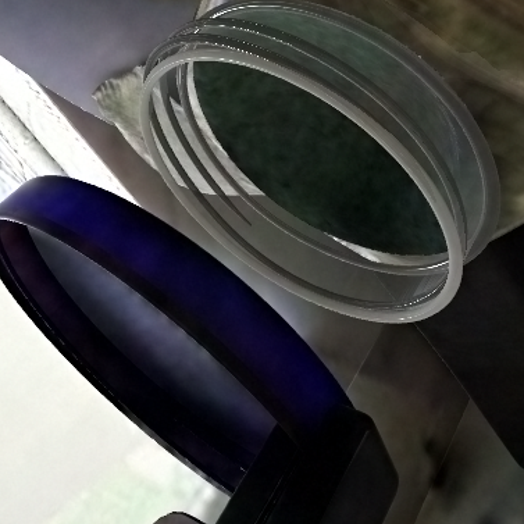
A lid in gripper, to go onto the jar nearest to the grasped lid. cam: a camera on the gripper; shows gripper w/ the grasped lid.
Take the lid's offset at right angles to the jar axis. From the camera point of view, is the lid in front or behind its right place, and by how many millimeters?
Behind, 19 mm
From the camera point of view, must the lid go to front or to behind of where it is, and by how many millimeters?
To front, 19 mm
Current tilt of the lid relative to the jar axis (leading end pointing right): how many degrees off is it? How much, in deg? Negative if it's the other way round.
1.0
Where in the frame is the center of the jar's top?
(278, 201)
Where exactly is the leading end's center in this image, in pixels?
(179, 334)
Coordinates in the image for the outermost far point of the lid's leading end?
(150, 372)
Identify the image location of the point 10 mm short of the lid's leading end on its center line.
(151, 369)
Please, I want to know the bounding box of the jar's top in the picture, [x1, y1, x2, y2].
[136, 55, 459, 324]
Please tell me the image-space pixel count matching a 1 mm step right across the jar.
4.4
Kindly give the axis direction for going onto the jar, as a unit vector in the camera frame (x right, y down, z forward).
[0.59, -0.64, 0.50]
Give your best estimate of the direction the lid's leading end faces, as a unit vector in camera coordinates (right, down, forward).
[0.60, -0.63, 0.50]
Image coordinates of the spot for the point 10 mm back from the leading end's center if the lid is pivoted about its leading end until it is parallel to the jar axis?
(152, 369)
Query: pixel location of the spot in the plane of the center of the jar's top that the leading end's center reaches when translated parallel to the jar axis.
(257, 230)
